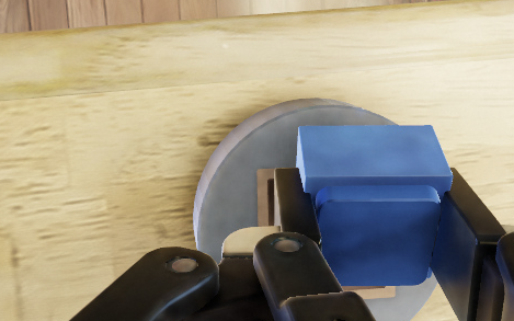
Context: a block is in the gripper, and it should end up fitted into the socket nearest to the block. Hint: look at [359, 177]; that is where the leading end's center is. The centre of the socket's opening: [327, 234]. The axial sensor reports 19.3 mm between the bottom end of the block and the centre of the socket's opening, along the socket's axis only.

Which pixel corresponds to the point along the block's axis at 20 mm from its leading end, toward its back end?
[372, 233]
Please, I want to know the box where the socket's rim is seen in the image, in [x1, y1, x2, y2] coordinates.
[267, 173, 385, 295]
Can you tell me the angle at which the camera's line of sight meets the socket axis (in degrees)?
21 degrees
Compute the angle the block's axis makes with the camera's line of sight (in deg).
40 degrees
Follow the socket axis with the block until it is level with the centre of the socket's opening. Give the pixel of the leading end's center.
[339, 162]
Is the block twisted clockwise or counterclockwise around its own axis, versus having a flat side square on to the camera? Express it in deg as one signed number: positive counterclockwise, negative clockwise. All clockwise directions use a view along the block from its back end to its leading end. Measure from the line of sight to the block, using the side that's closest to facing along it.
-16
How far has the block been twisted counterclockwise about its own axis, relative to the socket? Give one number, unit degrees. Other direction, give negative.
0
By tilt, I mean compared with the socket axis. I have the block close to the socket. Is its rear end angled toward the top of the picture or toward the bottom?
Bottom
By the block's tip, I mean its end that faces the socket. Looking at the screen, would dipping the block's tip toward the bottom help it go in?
Yes
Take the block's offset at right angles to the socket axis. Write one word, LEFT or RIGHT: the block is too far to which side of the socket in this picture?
RIGHT
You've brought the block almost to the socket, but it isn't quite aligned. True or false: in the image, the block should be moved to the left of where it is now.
True
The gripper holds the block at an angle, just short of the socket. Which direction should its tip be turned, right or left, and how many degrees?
Left, 5 degrees
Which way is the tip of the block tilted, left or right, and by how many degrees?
Right, 5 degrees
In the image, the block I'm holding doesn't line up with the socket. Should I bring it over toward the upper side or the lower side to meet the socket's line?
lower
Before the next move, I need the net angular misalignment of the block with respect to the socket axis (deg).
28 degrees
